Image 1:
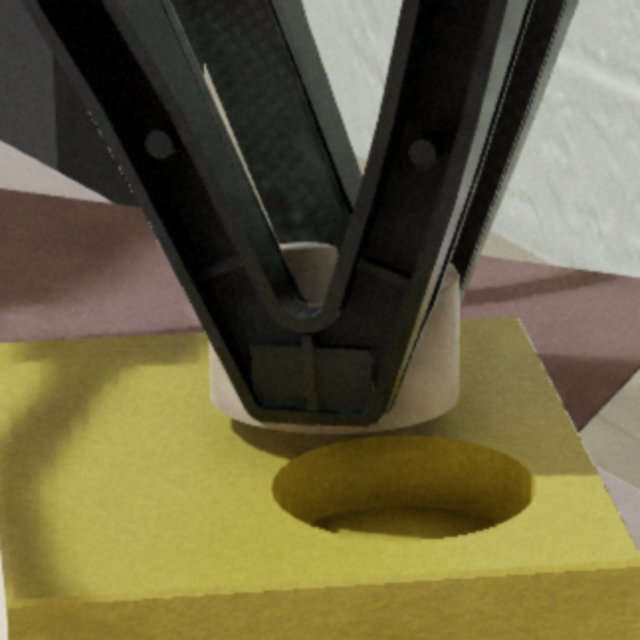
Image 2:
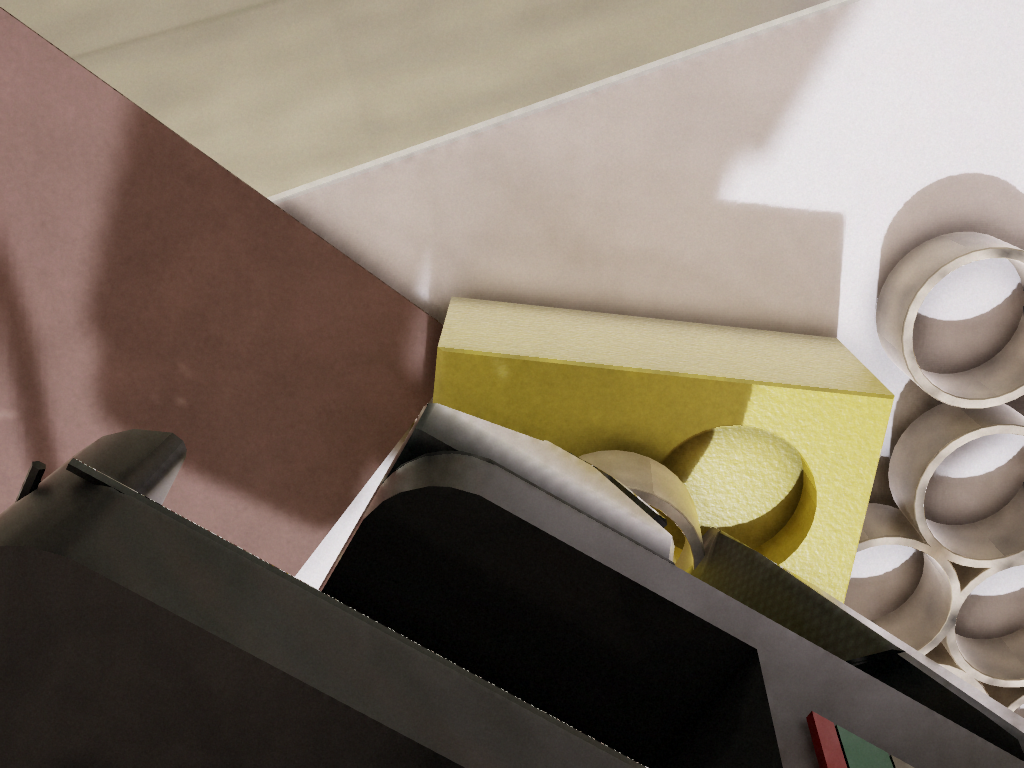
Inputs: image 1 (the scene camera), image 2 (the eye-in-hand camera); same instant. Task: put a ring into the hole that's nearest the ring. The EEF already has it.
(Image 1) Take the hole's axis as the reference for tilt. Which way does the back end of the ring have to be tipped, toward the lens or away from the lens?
Toward the lens

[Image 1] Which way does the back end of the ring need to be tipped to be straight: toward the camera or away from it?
The back end needs to be tipped toward the camera.

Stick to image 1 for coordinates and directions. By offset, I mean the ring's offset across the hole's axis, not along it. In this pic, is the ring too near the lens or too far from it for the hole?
Too far
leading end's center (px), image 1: (334, 395)
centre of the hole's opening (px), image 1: (404, 486)
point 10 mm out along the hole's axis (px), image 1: (403, 392)
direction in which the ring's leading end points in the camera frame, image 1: [-0.01, 0.94, 0.35]
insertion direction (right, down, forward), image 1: [-0.01, 0.91, 0.42]
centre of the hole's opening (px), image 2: (730, 505)
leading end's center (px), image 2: (612, 528)
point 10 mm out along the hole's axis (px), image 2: (743, 536)
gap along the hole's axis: 2.9 mm
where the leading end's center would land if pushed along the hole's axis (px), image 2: (611, 520)
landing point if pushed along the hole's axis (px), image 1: (335, 421)
